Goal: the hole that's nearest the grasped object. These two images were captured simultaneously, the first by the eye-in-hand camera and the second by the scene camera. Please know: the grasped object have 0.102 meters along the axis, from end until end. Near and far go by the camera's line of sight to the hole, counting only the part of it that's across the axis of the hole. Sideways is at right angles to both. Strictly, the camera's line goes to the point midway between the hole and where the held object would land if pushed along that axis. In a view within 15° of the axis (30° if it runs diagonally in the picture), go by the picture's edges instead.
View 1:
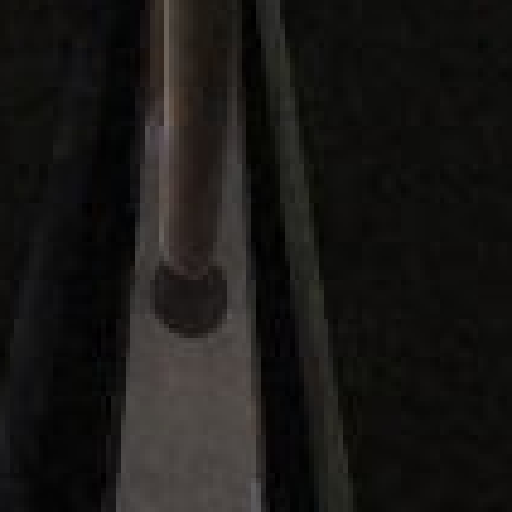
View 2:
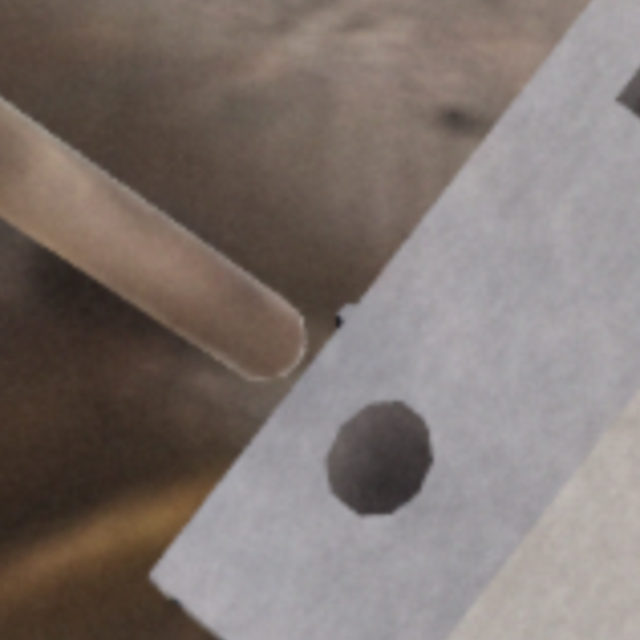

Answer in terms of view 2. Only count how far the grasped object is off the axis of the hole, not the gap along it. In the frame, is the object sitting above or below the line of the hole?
Above

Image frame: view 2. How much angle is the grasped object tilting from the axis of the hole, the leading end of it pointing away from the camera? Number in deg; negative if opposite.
-0.5
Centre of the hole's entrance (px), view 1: [189, 294]
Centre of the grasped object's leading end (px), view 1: [190, 257]
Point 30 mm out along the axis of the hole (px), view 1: [182, 133]
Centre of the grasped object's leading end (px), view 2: [285, 352]
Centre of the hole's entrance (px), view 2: [379, 459]
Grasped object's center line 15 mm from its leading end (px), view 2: [144, 258]
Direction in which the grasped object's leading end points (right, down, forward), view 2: [0.52, 0.37, 0.77]
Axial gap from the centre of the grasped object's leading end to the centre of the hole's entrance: 12 mm
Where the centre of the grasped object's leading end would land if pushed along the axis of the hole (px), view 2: [391, 428]
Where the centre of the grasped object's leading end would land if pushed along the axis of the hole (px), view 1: [192, 318]

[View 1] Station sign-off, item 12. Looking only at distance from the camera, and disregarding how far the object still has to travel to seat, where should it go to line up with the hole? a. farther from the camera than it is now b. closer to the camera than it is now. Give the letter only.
a
